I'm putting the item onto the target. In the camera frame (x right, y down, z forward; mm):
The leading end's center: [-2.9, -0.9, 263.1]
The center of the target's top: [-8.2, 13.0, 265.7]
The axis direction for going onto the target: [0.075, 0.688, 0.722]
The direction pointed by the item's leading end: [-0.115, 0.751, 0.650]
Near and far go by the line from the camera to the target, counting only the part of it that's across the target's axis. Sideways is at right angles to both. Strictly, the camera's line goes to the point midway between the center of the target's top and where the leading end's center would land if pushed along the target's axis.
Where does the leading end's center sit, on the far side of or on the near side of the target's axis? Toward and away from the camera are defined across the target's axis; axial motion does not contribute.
Far side
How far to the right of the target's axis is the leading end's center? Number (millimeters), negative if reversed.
+7
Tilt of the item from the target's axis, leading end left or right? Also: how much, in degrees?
Left, 11°
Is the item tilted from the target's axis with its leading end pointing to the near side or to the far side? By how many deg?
Near side, 4°
